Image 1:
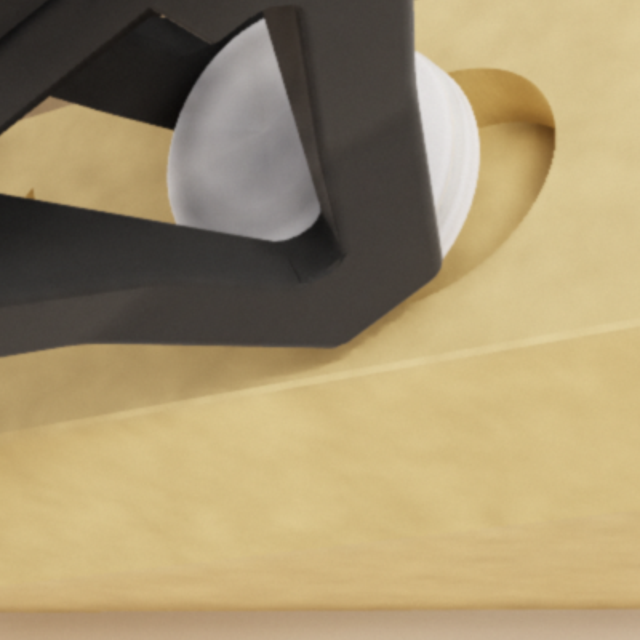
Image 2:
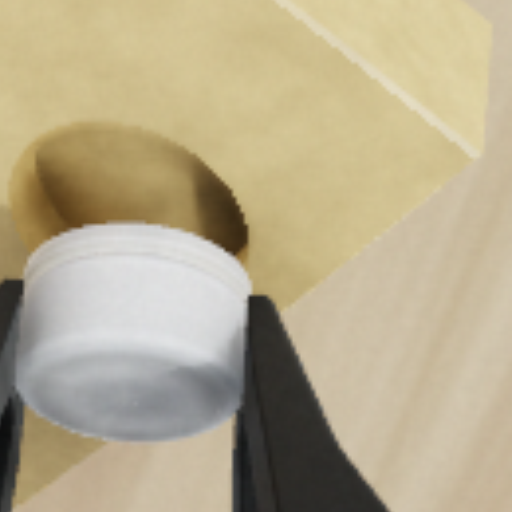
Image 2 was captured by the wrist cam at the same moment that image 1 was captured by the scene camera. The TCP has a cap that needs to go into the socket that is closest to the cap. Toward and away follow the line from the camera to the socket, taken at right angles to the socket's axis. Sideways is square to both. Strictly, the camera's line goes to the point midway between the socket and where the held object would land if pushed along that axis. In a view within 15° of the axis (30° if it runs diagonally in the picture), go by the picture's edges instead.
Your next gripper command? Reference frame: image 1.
Swing the cap's rear end 14° to the right and 12° away from the viewer, pivoting on its leading end. Shift the cap 5 mm to the right and 3 mm away from the viewer. Then guide it straight in.
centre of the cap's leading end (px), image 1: (362, 186)
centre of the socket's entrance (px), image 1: (417, 185)
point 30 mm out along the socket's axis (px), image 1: (265, 1)
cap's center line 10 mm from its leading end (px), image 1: (303, 153)
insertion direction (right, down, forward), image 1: [0.53, 0.62, 0.58]
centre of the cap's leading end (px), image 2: (136, 290)
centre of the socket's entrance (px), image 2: (125, 225)
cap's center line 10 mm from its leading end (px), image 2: (131, 356)
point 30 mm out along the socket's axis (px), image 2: (44, 391)
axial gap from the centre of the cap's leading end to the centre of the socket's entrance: 7 mm
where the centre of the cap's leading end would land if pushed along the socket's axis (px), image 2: (152, 254)
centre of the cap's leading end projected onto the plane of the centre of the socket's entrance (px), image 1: (397, 226)
